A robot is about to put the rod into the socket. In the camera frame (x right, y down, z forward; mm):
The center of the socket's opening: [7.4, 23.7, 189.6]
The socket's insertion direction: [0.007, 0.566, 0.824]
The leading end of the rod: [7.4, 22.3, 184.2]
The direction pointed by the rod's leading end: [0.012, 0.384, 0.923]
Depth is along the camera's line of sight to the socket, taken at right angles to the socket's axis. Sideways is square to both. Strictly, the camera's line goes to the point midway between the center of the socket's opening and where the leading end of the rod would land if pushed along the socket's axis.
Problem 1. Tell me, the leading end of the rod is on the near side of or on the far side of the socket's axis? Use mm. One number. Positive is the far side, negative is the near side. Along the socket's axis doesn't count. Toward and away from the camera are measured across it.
-1.9
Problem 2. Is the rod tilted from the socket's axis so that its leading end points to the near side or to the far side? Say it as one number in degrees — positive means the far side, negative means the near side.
12
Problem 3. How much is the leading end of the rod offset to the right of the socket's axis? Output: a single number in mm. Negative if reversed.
0.2
